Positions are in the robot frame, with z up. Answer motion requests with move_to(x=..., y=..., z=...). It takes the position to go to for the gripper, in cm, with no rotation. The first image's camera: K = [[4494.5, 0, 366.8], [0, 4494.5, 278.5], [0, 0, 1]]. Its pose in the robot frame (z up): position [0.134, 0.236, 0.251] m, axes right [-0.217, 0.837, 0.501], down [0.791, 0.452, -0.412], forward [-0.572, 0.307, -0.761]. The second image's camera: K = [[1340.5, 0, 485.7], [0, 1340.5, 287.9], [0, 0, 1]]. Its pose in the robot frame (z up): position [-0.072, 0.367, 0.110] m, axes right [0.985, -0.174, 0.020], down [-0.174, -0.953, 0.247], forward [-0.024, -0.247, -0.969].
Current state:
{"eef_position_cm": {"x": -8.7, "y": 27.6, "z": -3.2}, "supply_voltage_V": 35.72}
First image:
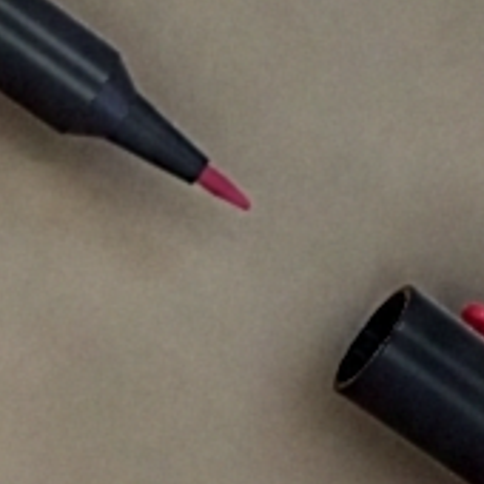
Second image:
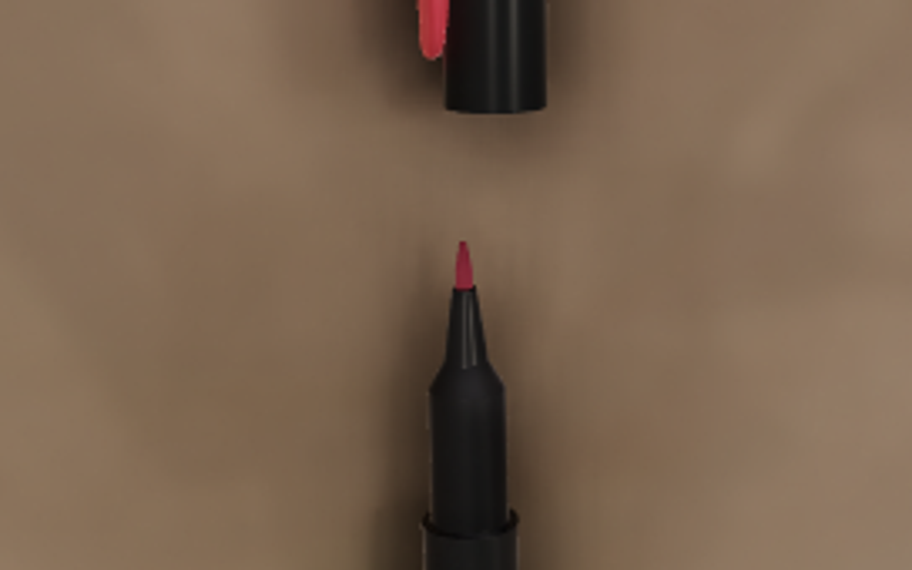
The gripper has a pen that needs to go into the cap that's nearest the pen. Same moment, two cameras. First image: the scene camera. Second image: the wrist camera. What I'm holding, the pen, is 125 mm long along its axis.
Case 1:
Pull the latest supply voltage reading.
35.72 V
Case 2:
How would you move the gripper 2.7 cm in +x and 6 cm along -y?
move_to(x=-6.0, y=21.6, z=-3.2)
